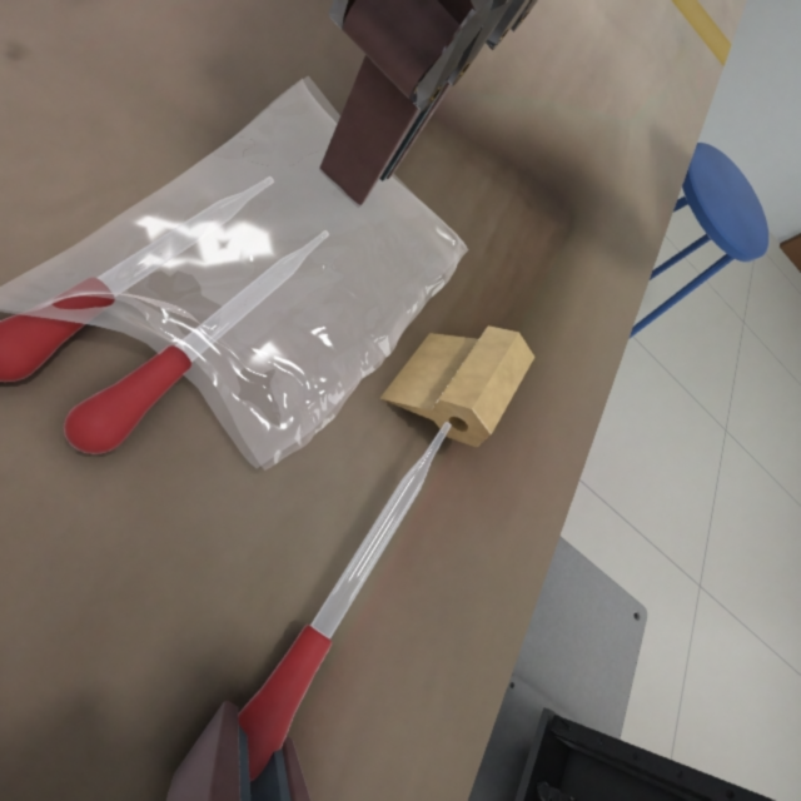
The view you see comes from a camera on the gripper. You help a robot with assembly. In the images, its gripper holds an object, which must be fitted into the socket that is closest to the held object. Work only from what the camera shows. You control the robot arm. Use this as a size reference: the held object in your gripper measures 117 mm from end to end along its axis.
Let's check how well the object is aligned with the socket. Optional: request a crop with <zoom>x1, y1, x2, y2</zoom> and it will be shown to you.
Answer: <zoom>380, 390, 510, 520</zoom>
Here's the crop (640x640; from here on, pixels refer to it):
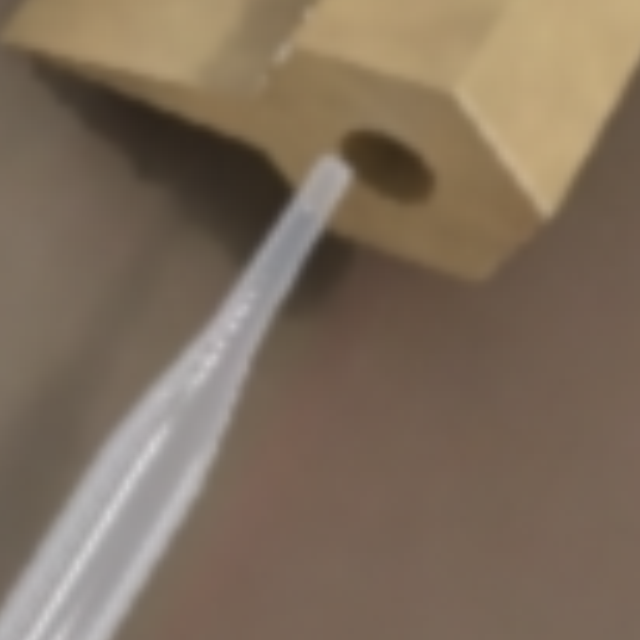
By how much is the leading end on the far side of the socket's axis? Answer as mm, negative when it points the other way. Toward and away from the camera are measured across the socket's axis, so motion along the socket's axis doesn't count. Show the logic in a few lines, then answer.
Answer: Leading end at [335, 167], socket at [387, 166]
Gap along the axis ≈ 1.0 mm
Pushed straight in, it lands at [342, 157]
Its miss has a component of 16.4 px further from the camera
Scale that way ≈ 7.33 px/mm
Offset = 16.4 / 7.33 = 2.2 mm
Answer: 2.2
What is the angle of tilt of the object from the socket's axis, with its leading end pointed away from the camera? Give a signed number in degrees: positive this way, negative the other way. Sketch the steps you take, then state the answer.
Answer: If it were straight, the object would be seen about 59° from end-on
It's seen about 66° from end-on
Its tail end leans 66 - 59 = 7° further from the camera, so its leading end points nearer to the camera
Answer: -7
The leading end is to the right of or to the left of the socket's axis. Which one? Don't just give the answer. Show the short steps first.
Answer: Leading end at [335, 167], socket at [387, 166]
Gap along the axis ≈ 1.0 mm
Pushed straight in, it lands at [342, 157]
Its miss has a component of 43.2 px to the left
Scale that way ≈ 13.96 px/mm
Offset = 43.2 / 13.96 = 3.1 mm
Answer: Left
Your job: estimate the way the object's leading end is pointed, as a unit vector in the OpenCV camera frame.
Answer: [0.52, -0.75, 0.40]
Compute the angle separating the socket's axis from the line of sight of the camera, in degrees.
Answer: 58°
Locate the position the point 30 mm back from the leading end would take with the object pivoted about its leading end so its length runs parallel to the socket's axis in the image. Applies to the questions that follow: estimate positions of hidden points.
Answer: [127, 495]
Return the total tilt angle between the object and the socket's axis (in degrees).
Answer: 7°
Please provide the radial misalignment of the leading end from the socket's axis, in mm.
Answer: 3.8 mm
